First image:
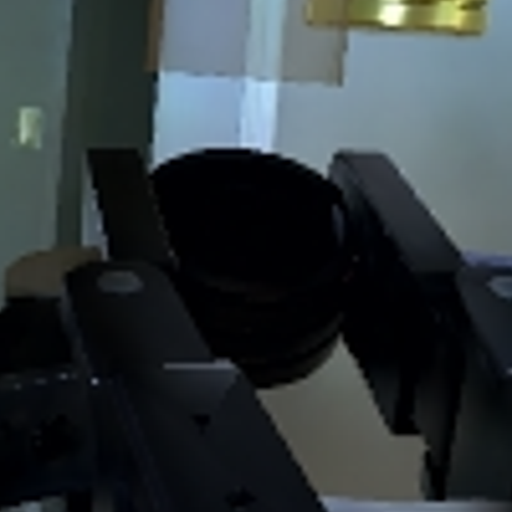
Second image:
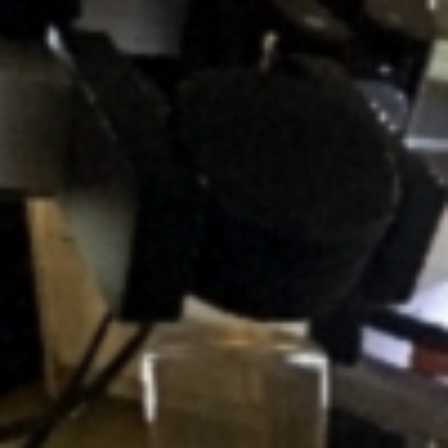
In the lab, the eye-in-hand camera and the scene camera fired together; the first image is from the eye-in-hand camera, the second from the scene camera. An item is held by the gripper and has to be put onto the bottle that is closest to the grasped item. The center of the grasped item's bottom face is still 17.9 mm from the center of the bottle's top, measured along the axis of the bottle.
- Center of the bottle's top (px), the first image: [242, 77]
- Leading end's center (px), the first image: [246, 214]
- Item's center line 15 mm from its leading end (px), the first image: [232, 297]
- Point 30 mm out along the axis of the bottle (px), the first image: [222, 304]
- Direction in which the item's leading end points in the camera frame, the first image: [0.00, -0.81, -0.59]
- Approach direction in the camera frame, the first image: [0.07, -1.00, -0.06]
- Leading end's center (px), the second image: [252, 239]
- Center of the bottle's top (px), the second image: [239, 357]
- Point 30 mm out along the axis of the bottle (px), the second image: [237, 152]
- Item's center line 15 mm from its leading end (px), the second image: [285, 163]
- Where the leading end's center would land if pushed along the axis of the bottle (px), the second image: [252, 354]
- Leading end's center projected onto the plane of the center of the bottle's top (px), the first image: [258, 78]

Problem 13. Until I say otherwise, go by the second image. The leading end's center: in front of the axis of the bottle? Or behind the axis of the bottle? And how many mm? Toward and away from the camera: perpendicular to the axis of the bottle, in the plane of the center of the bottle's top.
Behind, 0.9 mm

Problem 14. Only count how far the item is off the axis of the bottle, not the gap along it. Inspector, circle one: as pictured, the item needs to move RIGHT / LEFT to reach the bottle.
Left

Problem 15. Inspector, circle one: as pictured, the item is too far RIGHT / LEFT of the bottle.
Right

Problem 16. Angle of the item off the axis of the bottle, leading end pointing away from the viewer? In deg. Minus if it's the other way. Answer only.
29.1

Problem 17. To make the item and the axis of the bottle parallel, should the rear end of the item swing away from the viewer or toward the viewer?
Away
